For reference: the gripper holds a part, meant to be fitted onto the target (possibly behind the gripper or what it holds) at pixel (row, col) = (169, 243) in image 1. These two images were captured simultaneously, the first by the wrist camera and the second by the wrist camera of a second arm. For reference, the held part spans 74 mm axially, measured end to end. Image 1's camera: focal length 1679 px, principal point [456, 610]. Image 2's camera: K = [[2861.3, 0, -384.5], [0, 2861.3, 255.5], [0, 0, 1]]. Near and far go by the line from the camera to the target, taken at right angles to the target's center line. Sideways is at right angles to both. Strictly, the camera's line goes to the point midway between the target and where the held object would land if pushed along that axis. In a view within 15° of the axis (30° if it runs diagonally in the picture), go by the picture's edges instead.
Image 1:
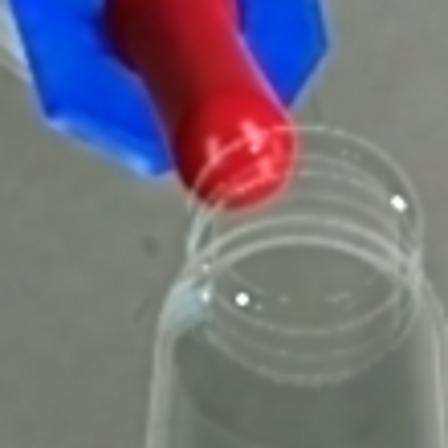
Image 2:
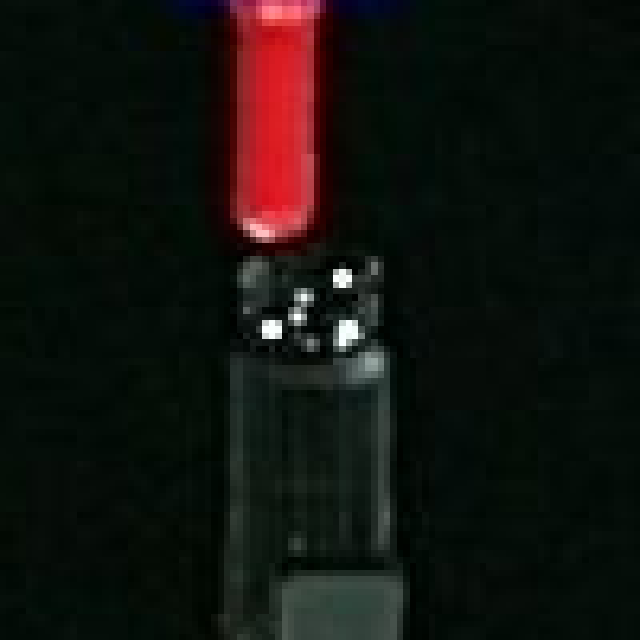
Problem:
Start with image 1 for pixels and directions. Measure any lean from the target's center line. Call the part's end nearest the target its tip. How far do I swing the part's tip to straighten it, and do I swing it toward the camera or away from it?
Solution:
3°, away from the camera

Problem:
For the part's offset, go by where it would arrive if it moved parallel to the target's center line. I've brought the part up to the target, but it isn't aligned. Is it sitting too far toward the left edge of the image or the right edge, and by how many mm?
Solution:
The right edge, 3 mm

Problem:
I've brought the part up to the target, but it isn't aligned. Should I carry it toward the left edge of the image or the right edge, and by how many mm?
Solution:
The left edge, 3 mm

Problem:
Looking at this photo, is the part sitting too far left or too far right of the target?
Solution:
It's sitting too far right.

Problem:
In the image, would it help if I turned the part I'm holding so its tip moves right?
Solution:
No

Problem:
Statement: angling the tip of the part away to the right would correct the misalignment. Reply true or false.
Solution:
false

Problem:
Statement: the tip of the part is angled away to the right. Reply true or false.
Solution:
true

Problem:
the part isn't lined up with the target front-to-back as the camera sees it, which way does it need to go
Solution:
forward, toward the camera

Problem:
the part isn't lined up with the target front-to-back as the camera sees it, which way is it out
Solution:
back, away from the camera

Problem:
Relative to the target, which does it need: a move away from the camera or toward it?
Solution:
toward
